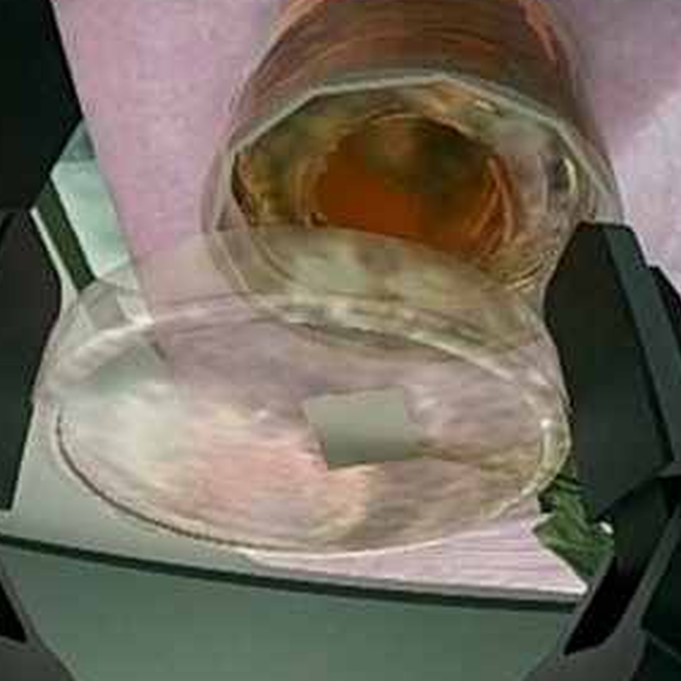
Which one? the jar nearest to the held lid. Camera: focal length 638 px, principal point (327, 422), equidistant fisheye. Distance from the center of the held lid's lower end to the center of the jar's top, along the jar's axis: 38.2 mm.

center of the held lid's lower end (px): (301, 418)
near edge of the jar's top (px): (440, 76)
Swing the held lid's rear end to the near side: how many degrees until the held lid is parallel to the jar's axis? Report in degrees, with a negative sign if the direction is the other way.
-4
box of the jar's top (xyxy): [212, 74, 612, 354]
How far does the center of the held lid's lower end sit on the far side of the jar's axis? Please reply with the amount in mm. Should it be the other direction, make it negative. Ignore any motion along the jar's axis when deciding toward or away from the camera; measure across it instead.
4.1
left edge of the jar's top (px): (212, 229)
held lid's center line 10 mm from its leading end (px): (299, 471)
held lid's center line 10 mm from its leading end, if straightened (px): (293, 472)
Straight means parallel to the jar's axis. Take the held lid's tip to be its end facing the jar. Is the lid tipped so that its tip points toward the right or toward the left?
Its tip points toward the left.
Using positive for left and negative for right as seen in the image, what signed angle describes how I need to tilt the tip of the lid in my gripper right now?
-6°
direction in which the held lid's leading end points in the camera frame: [0.01, -0.87, 0.50]
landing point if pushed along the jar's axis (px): (325, 250)
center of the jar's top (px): (411, 246)
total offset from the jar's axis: 17.4 mm
